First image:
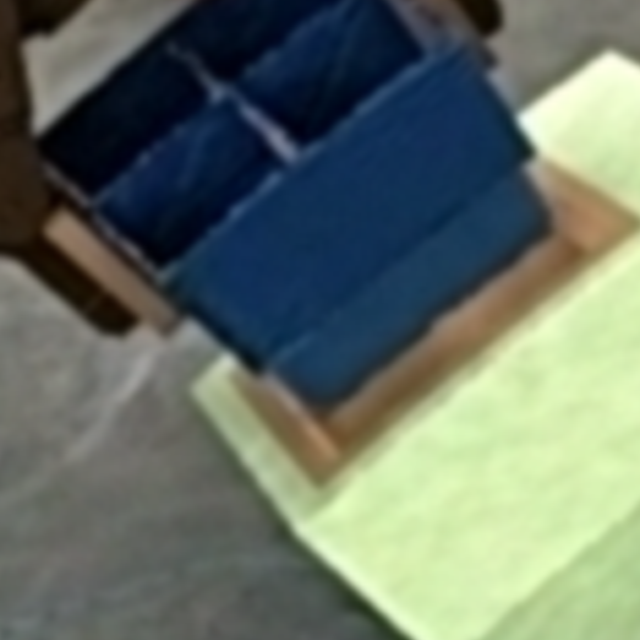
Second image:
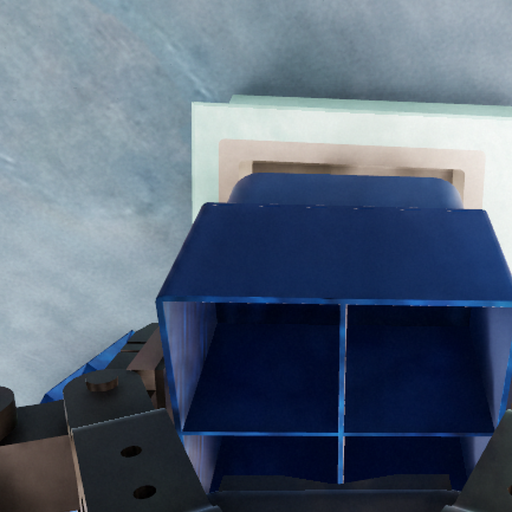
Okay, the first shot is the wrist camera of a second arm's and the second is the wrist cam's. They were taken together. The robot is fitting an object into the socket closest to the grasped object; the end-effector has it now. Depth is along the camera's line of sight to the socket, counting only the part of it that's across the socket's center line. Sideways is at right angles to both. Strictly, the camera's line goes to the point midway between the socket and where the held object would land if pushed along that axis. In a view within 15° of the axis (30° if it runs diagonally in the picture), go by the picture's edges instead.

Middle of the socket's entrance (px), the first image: x=420, y=298
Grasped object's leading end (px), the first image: x=370, y=251
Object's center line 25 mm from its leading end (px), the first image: x=313, y=186
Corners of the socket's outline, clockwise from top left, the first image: x=251, y=364, x=501, y=160, x=614, y=234, x=333, y=461
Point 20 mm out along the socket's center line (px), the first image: x=363, y=237
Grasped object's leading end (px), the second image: x=346, y=275
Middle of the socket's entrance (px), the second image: x=349, y=275
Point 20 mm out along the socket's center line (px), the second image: x=348, y=290
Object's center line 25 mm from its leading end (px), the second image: x=344, y=329
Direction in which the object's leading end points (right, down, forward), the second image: [-0.04, -0.49, 0.87]
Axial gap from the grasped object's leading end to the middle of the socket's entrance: 14.9 mm
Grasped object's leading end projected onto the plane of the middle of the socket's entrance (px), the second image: x=347, y=265
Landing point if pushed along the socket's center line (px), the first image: x=412, y=297
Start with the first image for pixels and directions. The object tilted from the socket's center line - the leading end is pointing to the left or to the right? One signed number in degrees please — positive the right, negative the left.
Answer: -1
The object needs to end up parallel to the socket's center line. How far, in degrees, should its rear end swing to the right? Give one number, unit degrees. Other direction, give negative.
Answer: -1
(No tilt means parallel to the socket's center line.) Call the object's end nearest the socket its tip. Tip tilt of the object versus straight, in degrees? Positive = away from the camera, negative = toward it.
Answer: +19°
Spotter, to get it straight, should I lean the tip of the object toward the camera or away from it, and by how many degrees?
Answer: Toward the camera, 19°
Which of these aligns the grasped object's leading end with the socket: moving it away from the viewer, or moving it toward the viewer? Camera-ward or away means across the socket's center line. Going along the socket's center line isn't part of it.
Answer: Toward
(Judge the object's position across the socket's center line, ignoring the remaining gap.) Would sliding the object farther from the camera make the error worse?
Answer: Yes
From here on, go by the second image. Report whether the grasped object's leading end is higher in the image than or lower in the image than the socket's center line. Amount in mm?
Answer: 3.2 mm higher
